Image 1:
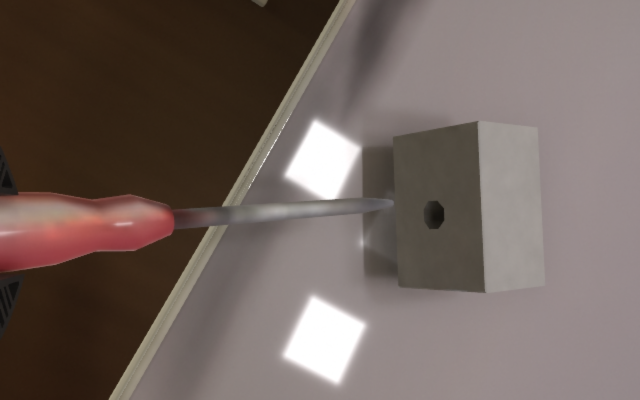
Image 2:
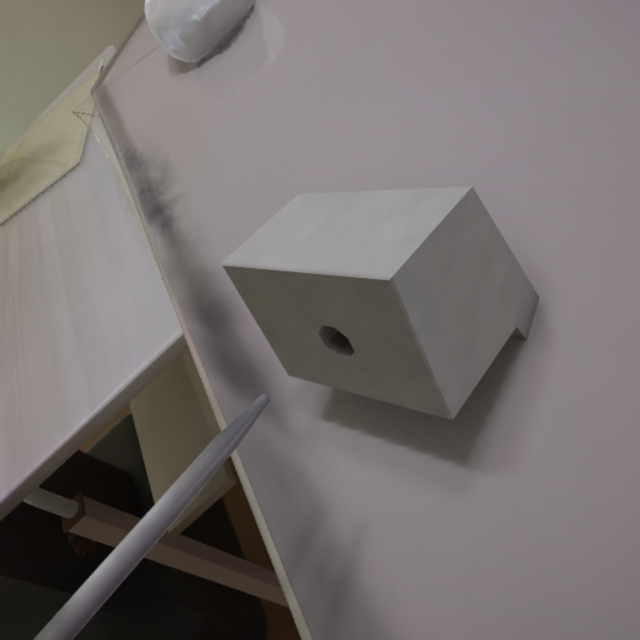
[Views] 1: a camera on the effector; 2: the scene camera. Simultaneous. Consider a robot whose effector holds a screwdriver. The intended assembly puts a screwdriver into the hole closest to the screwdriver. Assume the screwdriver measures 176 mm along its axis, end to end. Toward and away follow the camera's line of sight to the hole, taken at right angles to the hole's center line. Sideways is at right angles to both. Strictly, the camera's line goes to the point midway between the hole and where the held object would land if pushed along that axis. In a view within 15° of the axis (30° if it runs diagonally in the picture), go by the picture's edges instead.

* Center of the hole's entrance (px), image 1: [433, 214]
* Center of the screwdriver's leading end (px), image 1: [392, 203]
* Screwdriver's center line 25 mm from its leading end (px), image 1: [344, 206]
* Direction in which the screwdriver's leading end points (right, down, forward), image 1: [0.77, -0.05, 0.63]
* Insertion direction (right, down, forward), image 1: [0.79, 0.00, 0.62]
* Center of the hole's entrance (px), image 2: [336, 342]
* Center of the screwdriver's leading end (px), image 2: [266, 396]
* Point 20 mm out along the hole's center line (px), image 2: [292, 391]
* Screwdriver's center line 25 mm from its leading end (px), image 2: [205, 467]
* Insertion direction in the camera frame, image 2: [0.60, -0.64, 0.48]
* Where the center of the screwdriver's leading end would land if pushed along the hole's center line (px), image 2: [322, 335]
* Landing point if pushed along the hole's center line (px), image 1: [435, 203]
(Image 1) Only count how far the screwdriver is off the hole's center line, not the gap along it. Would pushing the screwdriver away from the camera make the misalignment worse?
No
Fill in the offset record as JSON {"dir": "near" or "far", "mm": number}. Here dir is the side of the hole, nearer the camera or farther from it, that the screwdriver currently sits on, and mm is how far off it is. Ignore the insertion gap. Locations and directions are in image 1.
{"dir": "near", "mm": 1.4}
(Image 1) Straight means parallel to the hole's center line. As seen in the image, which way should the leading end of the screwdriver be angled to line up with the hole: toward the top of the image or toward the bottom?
bottom
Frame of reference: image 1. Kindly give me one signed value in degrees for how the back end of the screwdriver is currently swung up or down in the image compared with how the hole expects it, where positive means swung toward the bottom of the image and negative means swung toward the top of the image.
+3.2°
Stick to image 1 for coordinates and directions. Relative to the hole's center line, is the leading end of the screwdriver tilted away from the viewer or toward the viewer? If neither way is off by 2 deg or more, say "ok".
ok
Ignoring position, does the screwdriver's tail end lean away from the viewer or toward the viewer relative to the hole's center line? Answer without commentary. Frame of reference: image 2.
Toward
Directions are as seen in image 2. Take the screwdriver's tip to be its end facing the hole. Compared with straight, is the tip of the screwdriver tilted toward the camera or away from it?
The tip is tilted 3.0° away from the camera.
